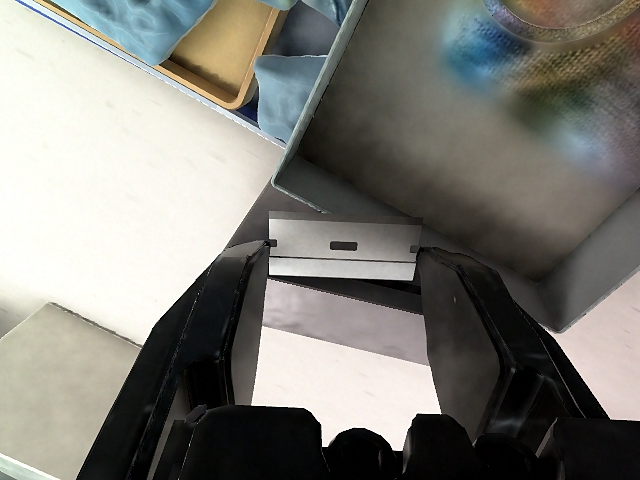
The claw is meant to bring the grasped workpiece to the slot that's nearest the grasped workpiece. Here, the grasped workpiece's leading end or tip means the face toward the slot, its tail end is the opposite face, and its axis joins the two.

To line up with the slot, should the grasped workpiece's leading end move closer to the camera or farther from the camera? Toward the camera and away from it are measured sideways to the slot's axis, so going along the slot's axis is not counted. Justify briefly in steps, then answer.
Leading end at (340, 277), slot at (394, 284)
Gap along the axis ≈ 3.3 mm
Pushed straight in, it lands at (338, 286)
Its miss has a component of 18.4 px closer to the camera
Scale that way ≈ 2.12 px/mm
Offset = 18.4 / 2.12 = 8.7 mm
Answer: Farther
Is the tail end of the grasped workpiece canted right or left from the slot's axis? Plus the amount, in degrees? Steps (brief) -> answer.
Leading end at (340, 277)
10 mm back along its center line: (343, 246)
If it were straight, that would be at (348, 247)
The difference has a component of 4.9 px left
At about 3.84 px/mm, that's 4.9 / 3.84 = 1.3 mm
Its tail end leans asin(1.3 / 10) = 7° that way, so its leading end points right
Answer: Left, 7°
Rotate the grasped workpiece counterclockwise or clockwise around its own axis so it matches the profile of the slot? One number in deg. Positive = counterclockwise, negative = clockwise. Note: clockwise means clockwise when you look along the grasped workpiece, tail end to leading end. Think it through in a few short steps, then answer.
Across its leading end, its midline runs from (269, 274) to (411, 280)
Matched to the slot, that would run from (271, 268) to (413, 286)
So it's rolled about 8° counterclockwise
Answer: -8
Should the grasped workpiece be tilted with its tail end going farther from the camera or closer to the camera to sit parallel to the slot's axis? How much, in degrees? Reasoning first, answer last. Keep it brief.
Leading end at (340, 277)
10 mm back along its center line: (343, 246)
If it were straight, that would be at (348, 247)
The difference has a component of 0.0 px closer to the camera
At about 2.08 px/mm, that's 0.0 / 2.08 = 0.0 mm
Its tail end leans asin(0.0 / 10) = 0° that way
Answer: 0°
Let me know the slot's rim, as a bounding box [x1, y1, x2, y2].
[322, 264, 467, 306]
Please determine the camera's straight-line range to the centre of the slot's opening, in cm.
12.1 cm
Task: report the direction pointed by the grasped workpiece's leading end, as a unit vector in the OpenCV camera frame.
[-0.05, 0.86, 0.51]
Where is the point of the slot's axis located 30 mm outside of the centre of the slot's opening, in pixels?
(426, 192)
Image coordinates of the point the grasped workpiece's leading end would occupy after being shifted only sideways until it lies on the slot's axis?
(397, 275)
